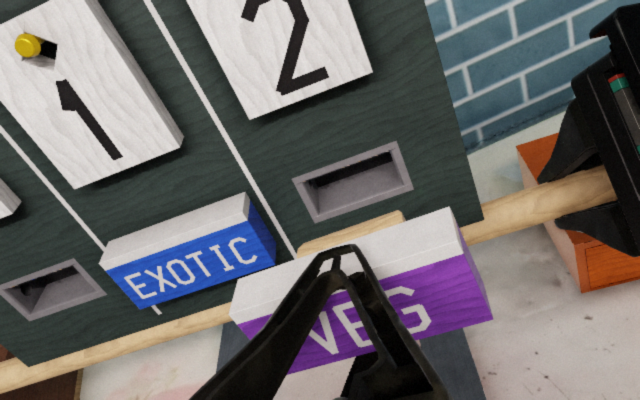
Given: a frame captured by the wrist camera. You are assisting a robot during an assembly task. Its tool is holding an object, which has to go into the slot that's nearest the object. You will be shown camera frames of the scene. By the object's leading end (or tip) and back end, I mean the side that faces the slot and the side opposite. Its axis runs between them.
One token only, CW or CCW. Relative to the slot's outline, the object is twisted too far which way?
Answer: CCW
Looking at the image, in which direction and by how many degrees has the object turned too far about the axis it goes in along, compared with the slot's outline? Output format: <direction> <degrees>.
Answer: counterclockwise 5
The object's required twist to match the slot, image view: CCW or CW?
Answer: CW
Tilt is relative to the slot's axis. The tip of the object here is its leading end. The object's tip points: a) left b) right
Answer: b
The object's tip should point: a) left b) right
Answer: a
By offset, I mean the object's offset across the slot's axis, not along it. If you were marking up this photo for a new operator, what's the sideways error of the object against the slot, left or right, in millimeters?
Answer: Left, 1.7 mm
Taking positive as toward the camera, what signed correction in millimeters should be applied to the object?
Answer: -11.0 mm
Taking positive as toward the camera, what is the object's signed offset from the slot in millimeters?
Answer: +11.0 mm
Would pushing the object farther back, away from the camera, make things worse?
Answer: No
